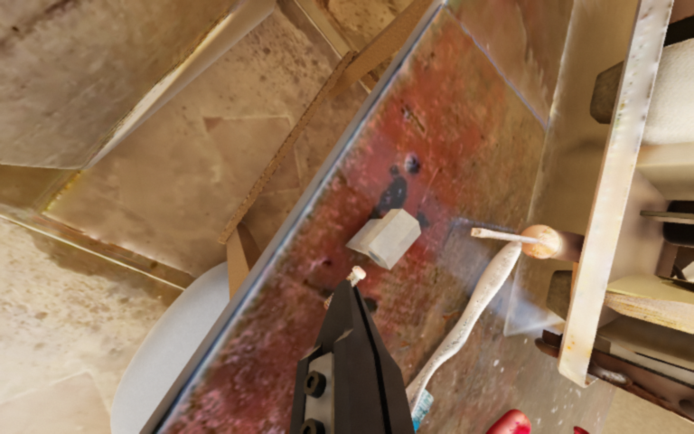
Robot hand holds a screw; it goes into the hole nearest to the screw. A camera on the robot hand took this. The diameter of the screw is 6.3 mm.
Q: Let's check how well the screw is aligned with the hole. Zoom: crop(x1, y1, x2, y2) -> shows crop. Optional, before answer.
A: crop(320, 220, 420, 320)
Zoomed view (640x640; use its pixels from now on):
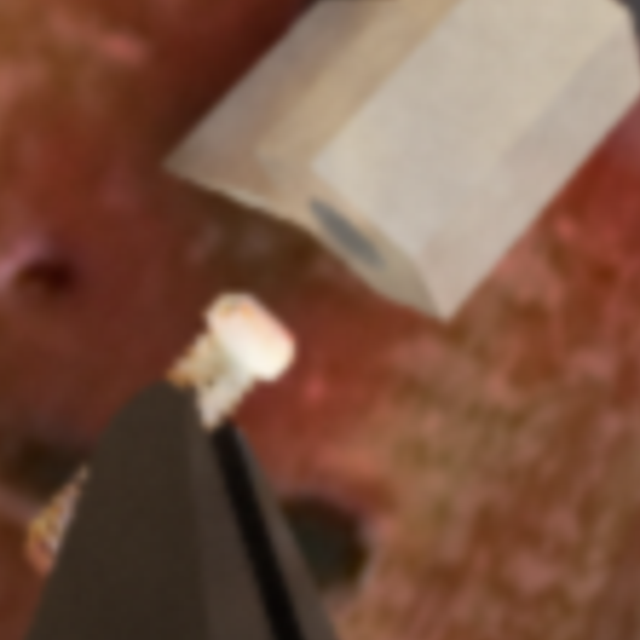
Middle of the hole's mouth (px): [347, 234]
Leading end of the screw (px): [268, 314]
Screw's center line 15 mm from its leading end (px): [125, 474]
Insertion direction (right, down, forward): [0.68, -0.68, 0.26]
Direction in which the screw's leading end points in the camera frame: [0.67, -0.75, -0.01]
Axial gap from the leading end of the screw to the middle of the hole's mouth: 7.4 mm
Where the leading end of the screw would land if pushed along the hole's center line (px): [338, 237]
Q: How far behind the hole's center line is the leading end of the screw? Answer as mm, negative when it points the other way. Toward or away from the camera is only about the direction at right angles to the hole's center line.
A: 2.5
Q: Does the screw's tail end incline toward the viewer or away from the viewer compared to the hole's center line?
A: Away
